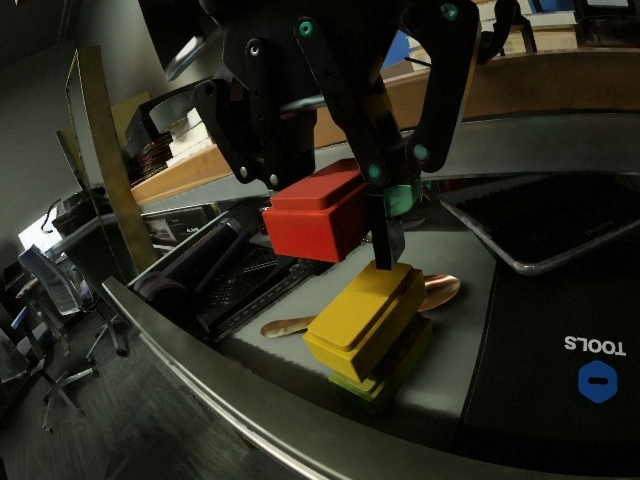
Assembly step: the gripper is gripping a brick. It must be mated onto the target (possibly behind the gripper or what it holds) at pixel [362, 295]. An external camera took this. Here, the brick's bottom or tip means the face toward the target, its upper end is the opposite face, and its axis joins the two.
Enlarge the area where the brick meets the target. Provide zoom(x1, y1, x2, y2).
zoom(250, 180, 530, 460)
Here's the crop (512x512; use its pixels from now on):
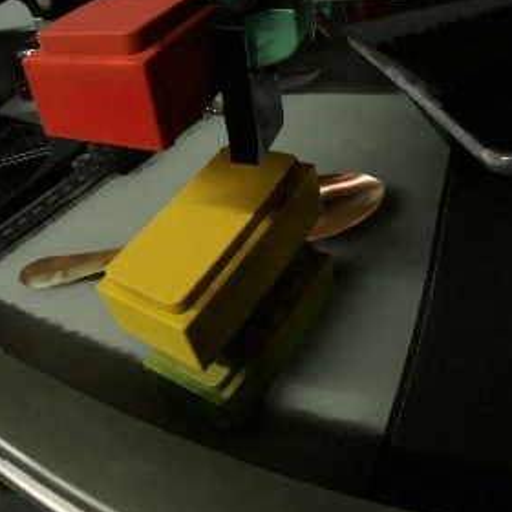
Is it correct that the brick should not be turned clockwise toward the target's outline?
No
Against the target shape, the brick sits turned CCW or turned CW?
CCW
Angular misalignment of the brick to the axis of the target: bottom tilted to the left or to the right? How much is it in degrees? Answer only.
Left, 8°
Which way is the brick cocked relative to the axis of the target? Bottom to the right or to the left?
Left
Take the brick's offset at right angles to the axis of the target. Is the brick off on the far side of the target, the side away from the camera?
Yes
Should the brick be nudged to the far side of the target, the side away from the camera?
No
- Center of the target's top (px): [205, 212]
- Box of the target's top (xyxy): [98, 141, 302, 308]
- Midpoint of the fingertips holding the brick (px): [189, 142]
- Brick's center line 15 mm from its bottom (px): [161, 22]
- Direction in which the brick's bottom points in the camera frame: [0.22, 0.88, 0.42]
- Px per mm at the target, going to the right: 3.7
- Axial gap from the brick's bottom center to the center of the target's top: 0.0352 m
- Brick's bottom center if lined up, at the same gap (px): [165, 100]
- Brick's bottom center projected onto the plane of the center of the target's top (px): [211, 186]
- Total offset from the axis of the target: 0.0106 m
